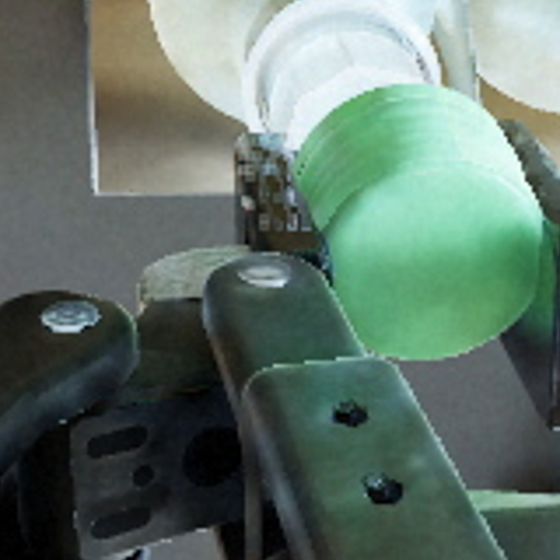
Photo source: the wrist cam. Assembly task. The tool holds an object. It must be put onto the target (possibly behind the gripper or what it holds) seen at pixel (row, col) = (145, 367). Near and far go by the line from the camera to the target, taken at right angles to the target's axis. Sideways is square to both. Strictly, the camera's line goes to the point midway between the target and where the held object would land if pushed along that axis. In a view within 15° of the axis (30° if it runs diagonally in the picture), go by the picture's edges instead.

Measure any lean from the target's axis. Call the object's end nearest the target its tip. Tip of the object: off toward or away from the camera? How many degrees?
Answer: Toward, 6°
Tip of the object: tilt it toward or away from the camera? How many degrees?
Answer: Away, 6°
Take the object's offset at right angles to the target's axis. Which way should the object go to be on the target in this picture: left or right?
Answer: left
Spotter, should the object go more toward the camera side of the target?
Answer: Yes
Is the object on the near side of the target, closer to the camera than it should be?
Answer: No
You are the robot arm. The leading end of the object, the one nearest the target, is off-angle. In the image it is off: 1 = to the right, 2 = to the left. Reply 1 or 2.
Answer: 1
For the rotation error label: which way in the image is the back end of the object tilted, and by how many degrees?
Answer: Left, 3°
